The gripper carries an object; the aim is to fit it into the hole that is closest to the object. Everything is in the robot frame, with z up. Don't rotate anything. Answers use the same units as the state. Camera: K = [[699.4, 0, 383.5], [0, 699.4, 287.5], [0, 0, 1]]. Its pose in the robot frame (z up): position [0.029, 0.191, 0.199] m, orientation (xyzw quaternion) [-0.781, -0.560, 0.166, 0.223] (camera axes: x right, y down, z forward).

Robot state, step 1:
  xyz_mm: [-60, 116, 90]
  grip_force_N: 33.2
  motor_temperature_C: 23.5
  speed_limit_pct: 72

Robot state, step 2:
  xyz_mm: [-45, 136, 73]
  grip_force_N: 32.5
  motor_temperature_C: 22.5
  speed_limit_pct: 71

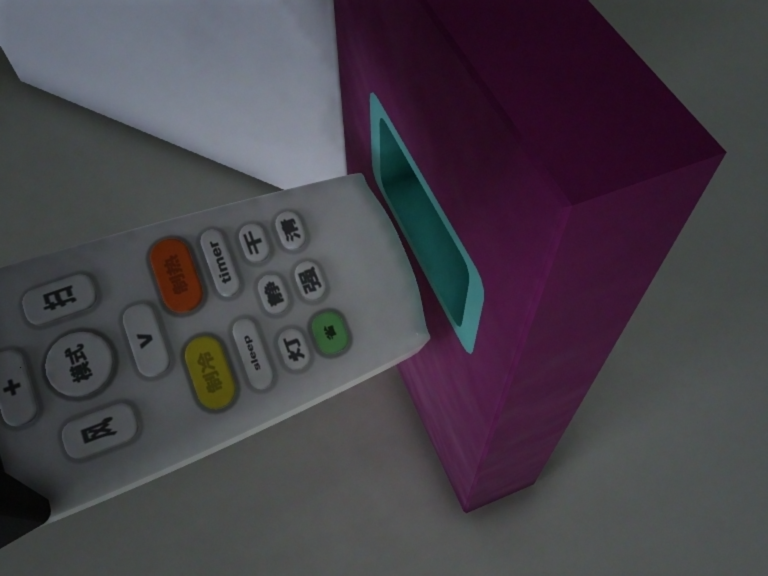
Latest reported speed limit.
71%

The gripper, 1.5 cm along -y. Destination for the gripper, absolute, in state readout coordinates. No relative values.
[-45, 121, 73]

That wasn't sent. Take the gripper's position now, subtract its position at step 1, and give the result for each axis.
[15, 20, -17]
